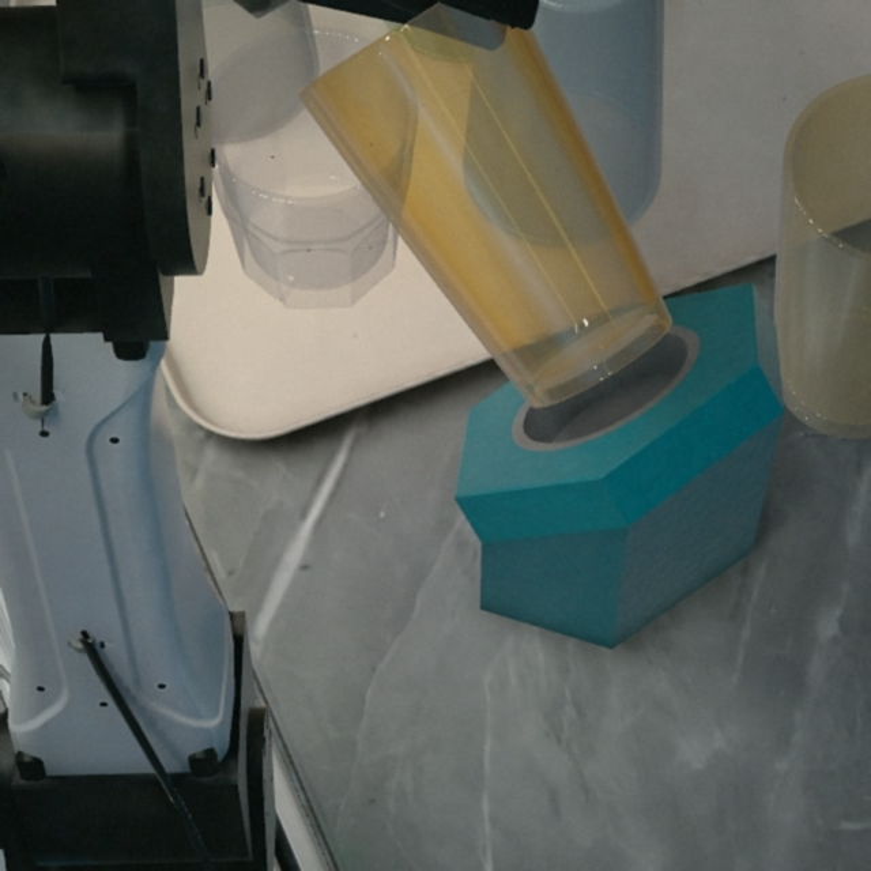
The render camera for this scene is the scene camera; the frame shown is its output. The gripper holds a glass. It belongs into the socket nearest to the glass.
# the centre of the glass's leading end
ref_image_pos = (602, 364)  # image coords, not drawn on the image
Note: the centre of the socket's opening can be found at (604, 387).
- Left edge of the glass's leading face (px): (532, 408)
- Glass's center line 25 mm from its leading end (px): (566, 306)
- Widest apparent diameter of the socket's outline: 185 px
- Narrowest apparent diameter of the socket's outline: 71 px
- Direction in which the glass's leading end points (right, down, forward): [0.53, 0.83, 0.16]
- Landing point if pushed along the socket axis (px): (612, 382)
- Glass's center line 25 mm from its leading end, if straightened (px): (570, 307)
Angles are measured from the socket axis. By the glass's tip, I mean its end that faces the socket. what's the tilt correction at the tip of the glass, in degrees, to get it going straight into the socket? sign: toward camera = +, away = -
-12.5°
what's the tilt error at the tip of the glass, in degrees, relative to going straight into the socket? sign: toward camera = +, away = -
+12.5°
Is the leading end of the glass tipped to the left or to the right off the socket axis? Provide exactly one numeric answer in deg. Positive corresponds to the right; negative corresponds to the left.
2.3
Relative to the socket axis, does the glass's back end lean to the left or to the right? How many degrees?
Left, 2.3°
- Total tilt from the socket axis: 12.7°
